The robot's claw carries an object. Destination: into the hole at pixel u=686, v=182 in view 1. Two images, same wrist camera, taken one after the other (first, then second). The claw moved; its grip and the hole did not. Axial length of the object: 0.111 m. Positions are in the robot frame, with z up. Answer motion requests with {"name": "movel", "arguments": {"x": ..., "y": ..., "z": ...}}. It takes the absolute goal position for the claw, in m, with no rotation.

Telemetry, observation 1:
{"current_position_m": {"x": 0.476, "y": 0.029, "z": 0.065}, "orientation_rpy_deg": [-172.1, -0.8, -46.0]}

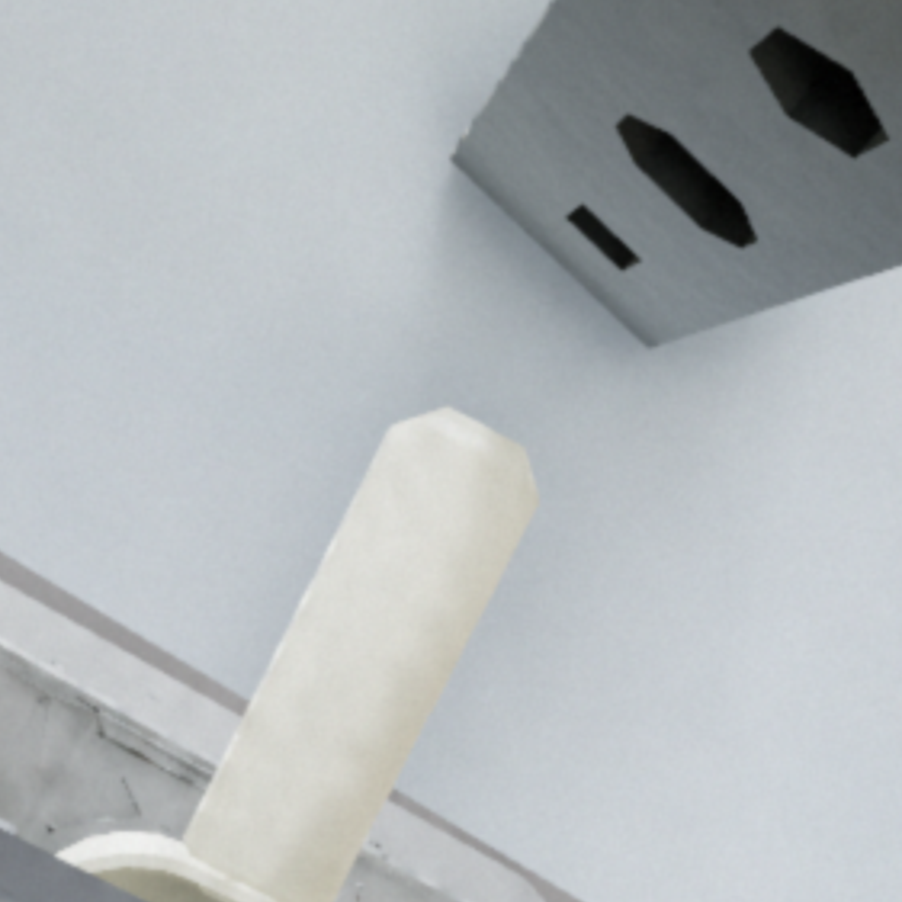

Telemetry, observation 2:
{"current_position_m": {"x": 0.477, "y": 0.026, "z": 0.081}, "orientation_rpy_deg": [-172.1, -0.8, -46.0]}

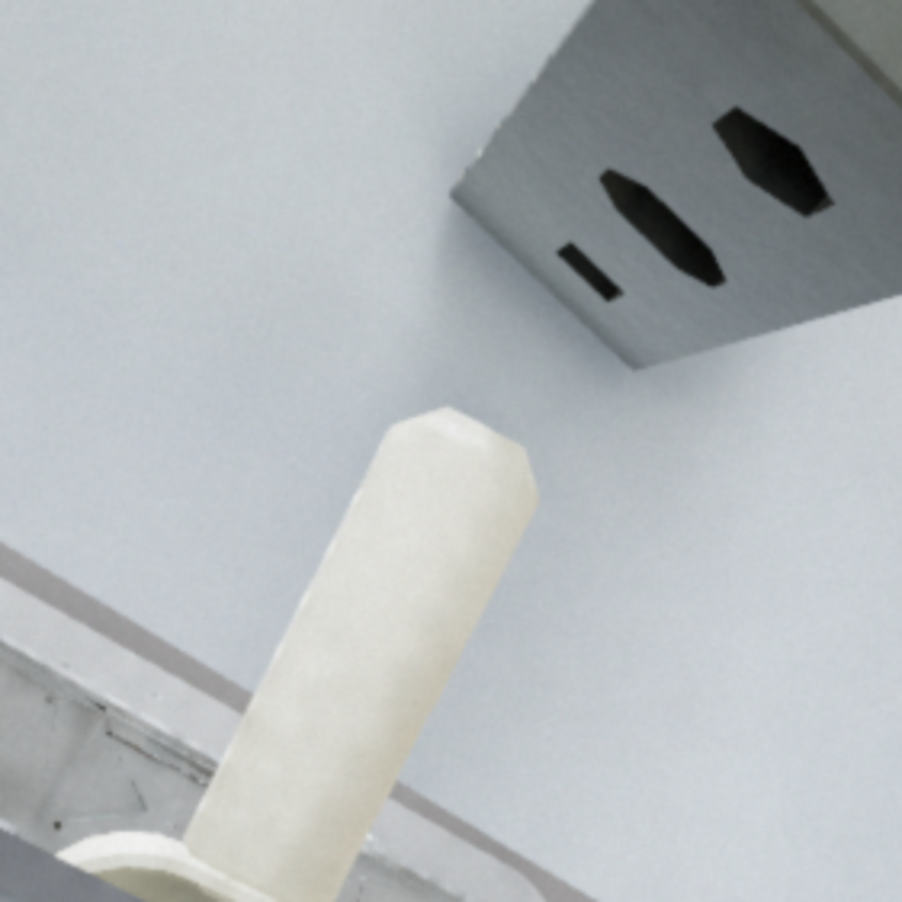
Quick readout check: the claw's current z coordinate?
0.081 m
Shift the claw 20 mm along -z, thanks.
{"name": "movel", "arguments": {"x": 0.477, "y": 0.026, "z": 0.061}}
